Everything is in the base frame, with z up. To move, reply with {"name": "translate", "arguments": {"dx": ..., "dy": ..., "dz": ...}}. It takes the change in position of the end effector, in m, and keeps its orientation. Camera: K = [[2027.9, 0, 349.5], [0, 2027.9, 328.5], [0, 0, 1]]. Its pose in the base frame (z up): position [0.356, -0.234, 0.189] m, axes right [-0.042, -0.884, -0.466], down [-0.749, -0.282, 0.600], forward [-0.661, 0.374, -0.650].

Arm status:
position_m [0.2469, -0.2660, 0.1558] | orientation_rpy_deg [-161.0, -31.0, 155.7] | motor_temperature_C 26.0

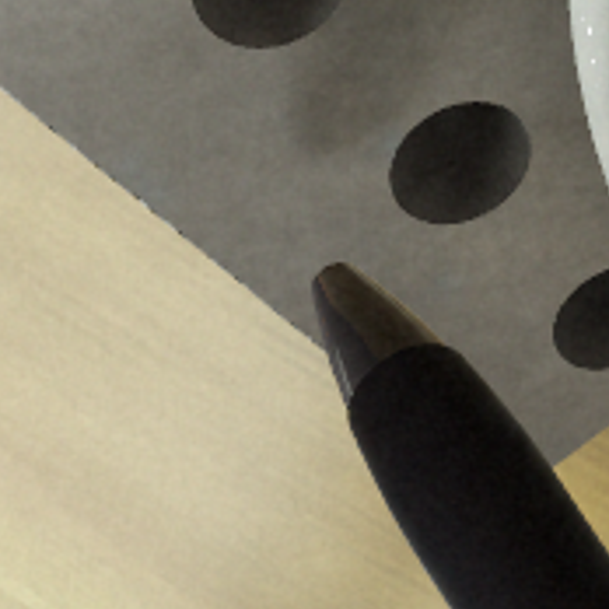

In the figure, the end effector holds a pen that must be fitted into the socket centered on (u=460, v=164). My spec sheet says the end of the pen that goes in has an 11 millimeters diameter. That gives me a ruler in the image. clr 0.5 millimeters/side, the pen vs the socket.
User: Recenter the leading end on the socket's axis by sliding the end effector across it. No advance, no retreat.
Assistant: {"name": "translate", "arguments": {"dx": 0.0006, "dy": -0.0098, "dz": -0.0093}}
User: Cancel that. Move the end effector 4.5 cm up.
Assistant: {"name": "translate", "arguments": {"dx": 0.0000, "dy": 0.0000, "dz": 0.0450}}
